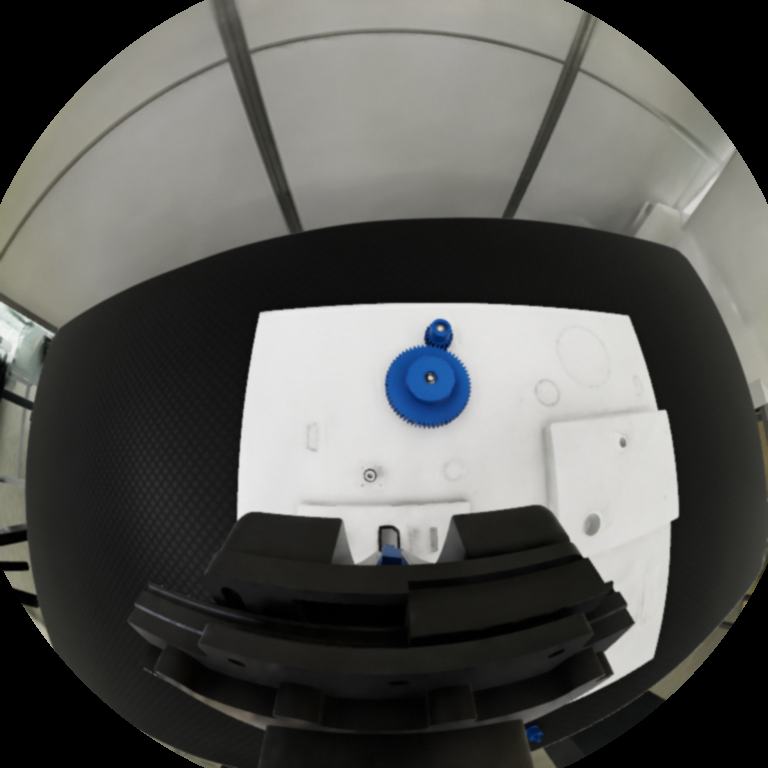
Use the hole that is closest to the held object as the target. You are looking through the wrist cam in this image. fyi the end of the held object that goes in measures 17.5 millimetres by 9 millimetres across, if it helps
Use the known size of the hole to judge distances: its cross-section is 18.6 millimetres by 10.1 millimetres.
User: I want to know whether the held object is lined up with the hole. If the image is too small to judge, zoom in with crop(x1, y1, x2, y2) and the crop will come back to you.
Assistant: crop(330, 500, 430, 600)
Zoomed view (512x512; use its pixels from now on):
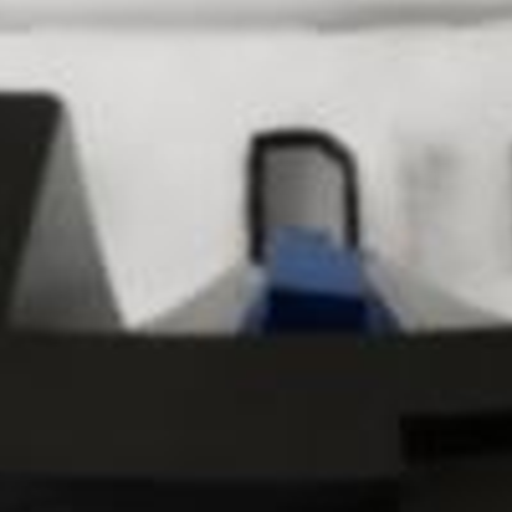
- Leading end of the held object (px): (309, 296)
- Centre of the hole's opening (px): (305, 216)
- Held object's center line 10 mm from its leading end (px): (310, 328)
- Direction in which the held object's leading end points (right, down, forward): [0.01, 0.22, 0.98]
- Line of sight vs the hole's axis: 11°
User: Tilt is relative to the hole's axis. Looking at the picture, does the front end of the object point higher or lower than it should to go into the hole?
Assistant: higher
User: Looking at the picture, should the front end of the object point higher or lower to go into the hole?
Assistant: lower
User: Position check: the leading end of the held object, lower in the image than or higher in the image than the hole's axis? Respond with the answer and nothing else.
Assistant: Lower
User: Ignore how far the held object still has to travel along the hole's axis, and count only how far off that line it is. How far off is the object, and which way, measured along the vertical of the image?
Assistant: 6.9 mm toward the bottom
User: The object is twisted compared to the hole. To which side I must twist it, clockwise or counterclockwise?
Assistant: Counterclockwise
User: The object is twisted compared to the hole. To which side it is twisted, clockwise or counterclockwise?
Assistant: Clockwise
